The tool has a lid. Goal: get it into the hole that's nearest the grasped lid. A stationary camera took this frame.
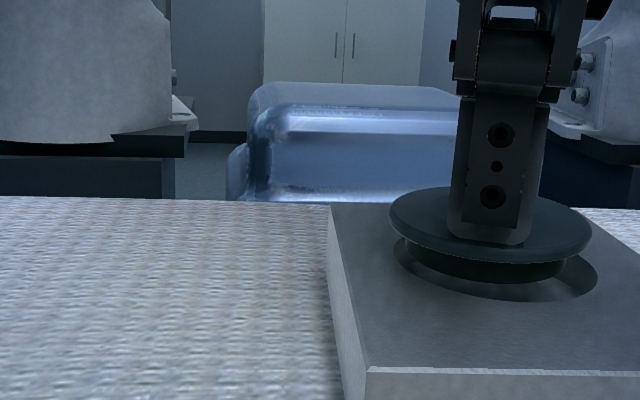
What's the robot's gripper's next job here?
Shift the lid 3 mm right and 2 mm away from the camera. Then push it straight in.
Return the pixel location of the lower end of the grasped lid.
x=483, y=251
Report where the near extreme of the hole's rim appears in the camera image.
x=487, y=298
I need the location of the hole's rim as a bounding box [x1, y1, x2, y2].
[393, 226, 597, 302]
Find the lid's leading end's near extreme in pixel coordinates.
x=478, y=282
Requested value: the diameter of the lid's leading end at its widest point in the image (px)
161 px
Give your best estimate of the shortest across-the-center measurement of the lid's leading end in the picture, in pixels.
57 px
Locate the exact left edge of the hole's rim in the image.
x=394, y=244
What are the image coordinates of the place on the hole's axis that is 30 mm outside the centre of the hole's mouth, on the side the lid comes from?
x=504, y=168
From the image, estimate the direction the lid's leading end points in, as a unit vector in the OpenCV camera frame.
[-0.03, 0.95, 0.30]
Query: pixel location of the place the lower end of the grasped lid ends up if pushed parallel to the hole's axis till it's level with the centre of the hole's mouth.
x=482, y=260
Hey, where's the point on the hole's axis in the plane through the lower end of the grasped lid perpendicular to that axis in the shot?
x=493, y=250
